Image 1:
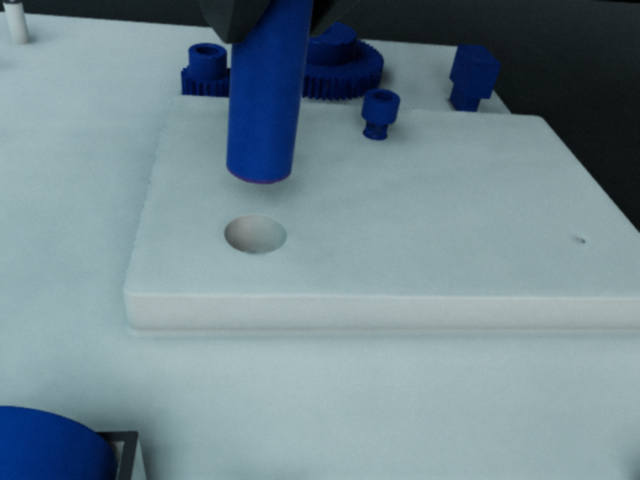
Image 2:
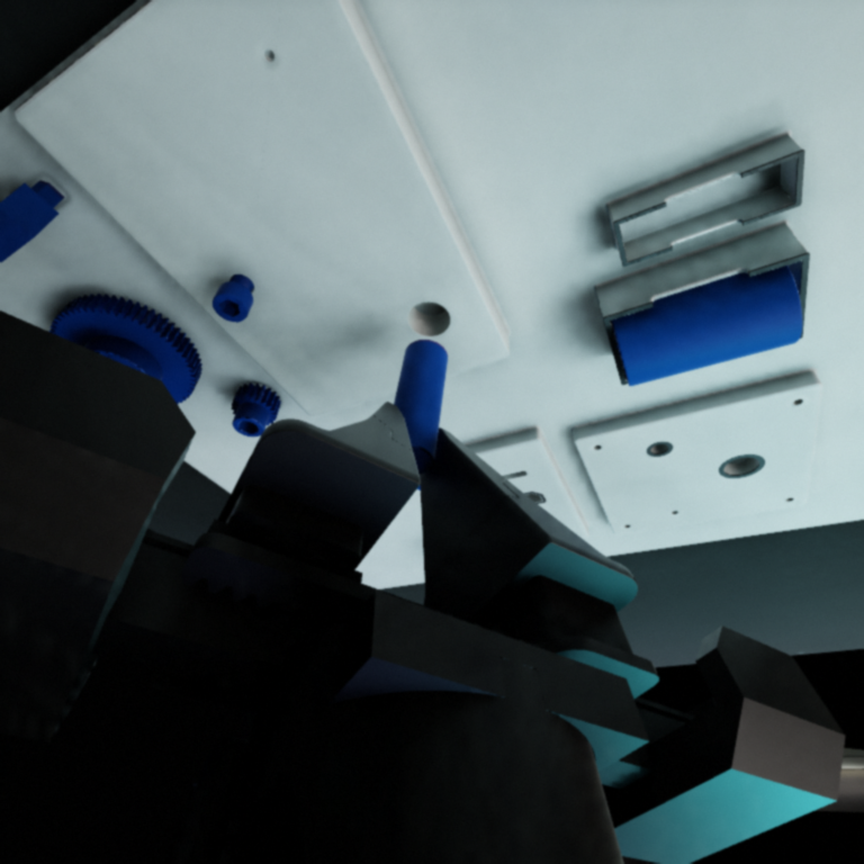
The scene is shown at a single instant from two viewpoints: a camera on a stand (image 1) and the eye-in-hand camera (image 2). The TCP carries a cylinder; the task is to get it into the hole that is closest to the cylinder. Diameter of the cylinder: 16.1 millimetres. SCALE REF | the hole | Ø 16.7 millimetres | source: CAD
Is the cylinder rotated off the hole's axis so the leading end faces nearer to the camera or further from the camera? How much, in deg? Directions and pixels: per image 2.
1° further
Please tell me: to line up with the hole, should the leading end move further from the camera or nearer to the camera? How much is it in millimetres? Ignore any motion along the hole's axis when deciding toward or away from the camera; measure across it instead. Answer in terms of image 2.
0.2 mm further
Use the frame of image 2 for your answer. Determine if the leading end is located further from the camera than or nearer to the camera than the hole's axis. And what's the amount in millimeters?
0.2 mm nearer
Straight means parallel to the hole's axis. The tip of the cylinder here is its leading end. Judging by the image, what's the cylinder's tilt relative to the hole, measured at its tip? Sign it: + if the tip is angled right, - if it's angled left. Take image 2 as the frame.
3°
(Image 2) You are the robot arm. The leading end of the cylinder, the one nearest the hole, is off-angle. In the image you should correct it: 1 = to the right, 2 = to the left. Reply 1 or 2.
2
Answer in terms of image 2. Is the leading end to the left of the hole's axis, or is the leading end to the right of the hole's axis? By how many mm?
0.3 mm right
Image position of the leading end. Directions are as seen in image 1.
[259, 167]
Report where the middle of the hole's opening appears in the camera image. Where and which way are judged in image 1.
[255, 232]
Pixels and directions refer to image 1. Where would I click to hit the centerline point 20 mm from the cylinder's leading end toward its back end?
[265, 91]
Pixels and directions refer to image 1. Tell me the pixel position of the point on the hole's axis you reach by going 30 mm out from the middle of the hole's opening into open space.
[260, 135]
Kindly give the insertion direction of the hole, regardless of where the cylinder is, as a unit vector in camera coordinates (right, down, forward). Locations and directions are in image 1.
[-0.11, 0.76, 0.64]
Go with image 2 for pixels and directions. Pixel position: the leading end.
[426, 355]
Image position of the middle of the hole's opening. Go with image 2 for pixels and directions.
[429, 319]
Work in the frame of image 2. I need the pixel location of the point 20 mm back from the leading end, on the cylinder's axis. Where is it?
[419, 393]
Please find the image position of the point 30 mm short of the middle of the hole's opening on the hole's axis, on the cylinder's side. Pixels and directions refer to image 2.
[424, 372]
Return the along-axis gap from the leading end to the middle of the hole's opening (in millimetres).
21.2
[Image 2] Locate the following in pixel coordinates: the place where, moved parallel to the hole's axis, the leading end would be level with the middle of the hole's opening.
[429, 319]
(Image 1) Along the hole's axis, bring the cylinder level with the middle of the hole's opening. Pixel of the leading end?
[256, 233]
